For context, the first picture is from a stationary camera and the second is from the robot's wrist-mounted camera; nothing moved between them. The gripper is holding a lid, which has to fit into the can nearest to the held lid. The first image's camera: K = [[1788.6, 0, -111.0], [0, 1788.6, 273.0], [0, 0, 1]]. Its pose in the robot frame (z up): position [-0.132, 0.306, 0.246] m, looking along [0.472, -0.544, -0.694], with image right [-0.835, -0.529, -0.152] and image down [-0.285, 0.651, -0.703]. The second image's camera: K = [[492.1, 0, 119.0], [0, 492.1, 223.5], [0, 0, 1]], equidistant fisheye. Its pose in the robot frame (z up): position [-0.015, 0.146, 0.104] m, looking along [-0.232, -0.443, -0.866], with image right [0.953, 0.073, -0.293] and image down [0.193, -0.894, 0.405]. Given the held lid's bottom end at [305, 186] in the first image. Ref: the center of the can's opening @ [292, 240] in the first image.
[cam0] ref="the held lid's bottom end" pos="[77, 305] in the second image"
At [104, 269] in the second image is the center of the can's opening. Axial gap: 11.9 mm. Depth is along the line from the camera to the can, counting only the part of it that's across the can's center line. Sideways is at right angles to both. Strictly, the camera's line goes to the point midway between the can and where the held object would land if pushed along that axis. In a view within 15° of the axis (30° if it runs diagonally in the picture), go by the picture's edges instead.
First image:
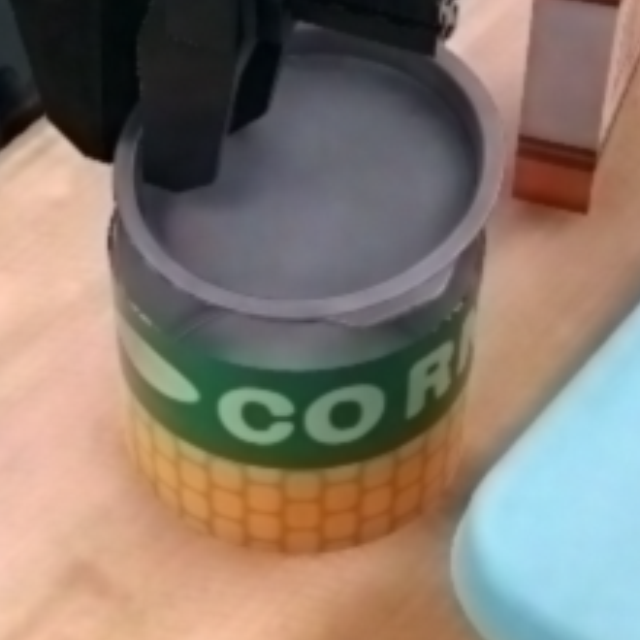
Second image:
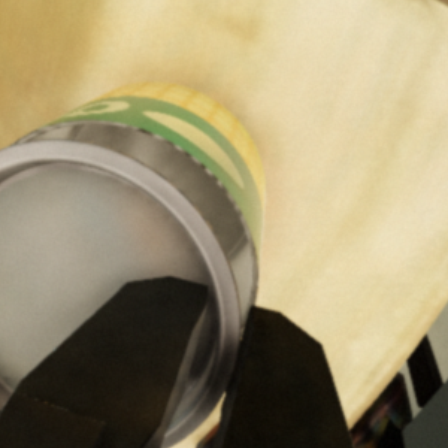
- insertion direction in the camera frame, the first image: [0.15, 0.70, 0.69]
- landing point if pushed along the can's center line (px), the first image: [304, 235]
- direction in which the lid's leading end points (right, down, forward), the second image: [0.29, -0.23, 0.93]
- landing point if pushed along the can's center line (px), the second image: [96, 275]
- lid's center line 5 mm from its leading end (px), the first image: [303, 168]
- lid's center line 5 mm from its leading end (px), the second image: [67, 315]

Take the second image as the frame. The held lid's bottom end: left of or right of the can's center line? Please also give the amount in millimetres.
0 mm

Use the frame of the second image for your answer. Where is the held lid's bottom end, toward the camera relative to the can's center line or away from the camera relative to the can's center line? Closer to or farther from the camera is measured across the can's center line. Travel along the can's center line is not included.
away

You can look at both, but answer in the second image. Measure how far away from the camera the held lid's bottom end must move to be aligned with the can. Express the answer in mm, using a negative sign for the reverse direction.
-2
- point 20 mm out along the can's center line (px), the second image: [68, 322]

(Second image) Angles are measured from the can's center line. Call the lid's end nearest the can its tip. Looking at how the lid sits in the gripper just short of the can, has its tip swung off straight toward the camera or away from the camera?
Its tip has swung 9.6° away from the camera.

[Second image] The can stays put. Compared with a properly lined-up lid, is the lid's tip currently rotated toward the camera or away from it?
The tip is rotated 9.6° away from the camera.
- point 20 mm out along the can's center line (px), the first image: [292, 156]
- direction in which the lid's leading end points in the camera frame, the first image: [0.24, 0.56, 0.79]

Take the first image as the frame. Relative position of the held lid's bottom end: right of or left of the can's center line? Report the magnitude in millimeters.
right, 2 mm

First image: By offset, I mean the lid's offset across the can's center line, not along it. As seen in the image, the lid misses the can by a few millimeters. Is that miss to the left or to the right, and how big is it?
To the right, 2 mm
